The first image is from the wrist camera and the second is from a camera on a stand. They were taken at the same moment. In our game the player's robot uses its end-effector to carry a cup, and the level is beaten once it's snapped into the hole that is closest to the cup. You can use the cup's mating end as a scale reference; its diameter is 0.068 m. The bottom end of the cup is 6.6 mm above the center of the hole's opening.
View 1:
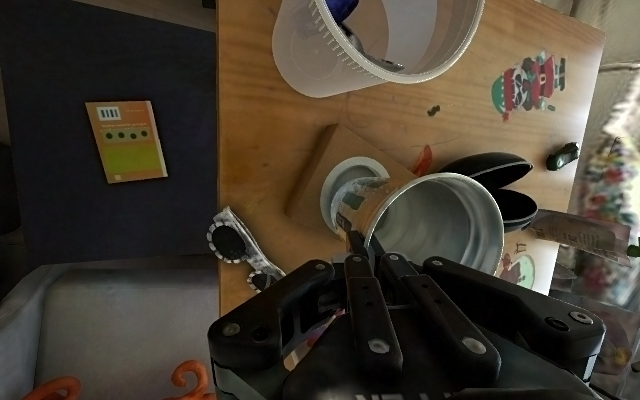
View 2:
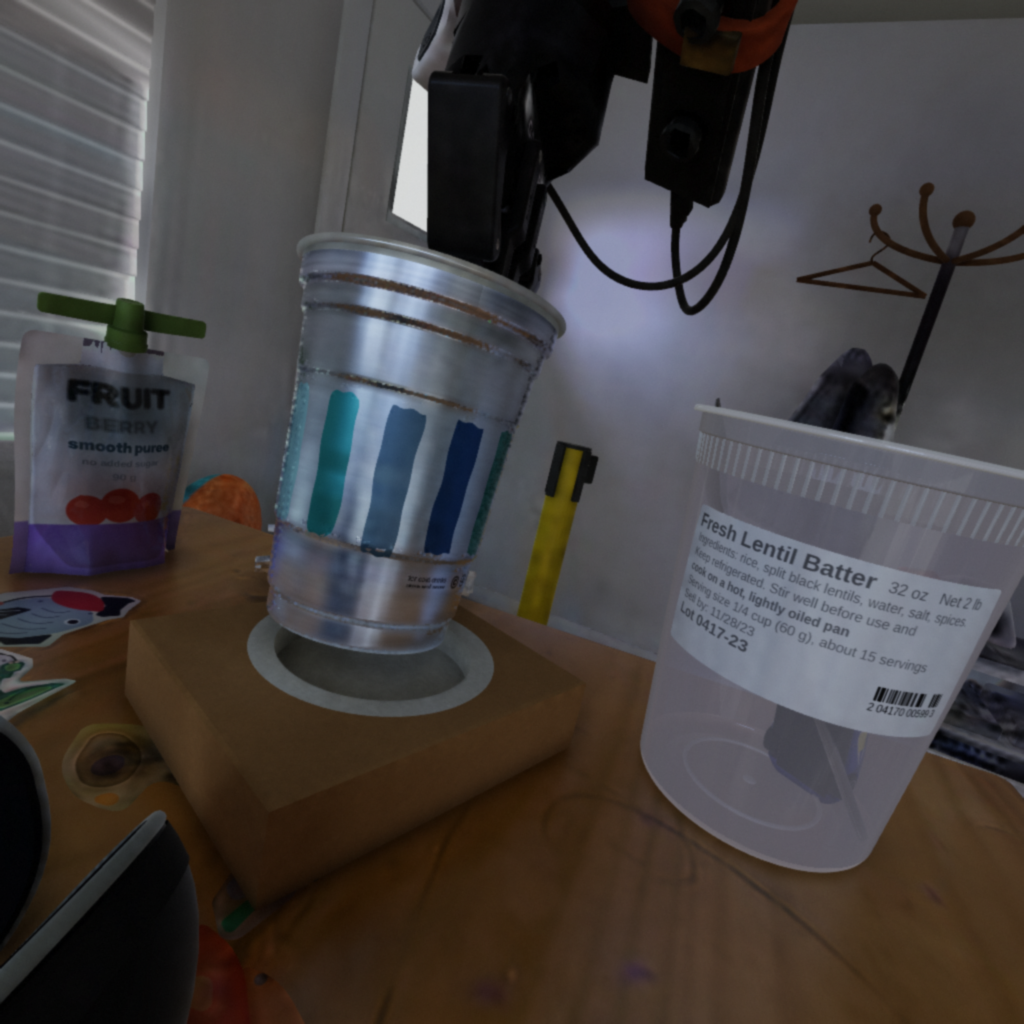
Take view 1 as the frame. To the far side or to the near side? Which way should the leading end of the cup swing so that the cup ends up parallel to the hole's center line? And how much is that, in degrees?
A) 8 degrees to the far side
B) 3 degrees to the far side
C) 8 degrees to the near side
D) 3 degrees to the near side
C
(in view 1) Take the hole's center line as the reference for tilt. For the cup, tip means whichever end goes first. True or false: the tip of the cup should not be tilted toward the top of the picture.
True
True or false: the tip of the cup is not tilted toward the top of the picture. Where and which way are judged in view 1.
False
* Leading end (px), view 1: x=360, y=208
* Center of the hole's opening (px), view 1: x=358, y=198
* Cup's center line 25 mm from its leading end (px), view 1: x=370, y=214
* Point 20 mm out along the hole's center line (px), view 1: x=368, y=202
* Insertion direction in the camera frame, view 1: [-0.37, -0.18, 0.91]
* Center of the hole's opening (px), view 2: x=377, y=646
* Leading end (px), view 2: x=358, y=620
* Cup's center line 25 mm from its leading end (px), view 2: x=373, y=556
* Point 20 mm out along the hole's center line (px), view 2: x=385, y=596
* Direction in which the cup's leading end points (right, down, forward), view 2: [-0.25, 0.97, 0.07]
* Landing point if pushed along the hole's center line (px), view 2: x=355, y=637
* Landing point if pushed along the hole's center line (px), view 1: x=357, y=207
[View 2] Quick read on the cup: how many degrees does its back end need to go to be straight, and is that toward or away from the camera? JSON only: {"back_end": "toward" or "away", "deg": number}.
{"back_end": "toward", "deg": 8}
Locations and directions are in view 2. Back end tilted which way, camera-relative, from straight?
Away from the camera.
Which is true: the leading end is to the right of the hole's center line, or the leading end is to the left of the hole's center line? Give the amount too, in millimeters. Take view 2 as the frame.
Left, 8 mm
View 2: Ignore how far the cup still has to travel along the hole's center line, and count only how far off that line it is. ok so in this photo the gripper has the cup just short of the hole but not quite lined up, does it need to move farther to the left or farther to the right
farther to the right
